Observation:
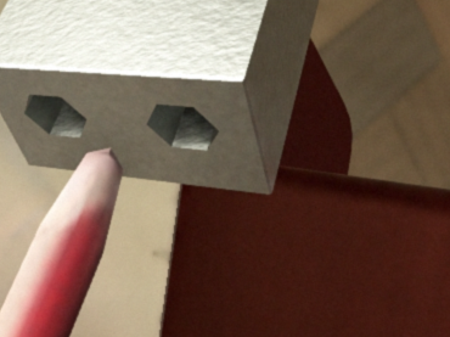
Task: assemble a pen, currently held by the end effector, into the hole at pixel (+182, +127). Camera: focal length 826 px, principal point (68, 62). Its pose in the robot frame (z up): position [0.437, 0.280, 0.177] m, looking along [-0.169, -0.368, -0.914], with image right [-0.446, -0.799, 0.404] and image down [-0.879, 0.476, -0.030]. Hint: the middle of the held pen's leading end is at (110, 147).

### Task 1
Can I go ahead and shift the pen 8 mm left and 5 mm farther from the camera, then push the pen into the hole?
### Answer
Not yet. That move goes the wrong way. Swing the pen's rear end 3° closer to the camera, pivoting on its leading end. Move the pen 8 mm right and 5 mm farther from the camera. Then slide it straight in.
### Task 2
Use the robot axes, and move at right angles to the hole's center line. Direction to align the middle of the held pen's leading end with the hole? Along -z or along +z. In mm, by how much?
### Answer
0 mm
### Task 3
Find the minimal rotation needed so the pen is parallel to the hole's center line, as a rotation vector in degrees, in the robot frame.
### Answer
[3, 2, 0]
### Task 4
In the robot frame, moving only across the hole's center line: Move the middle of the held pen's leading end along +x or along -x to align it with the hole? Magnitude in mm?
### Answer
-x, 9 mm
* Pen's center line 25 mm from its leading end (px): (36, 321)
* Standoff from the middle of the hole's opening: 11 mm
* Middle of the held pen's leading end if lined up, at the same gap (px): (161, 187)
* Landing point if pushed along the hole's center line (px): (134, 88)
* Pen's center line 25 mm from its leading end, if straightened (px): (42, 319)
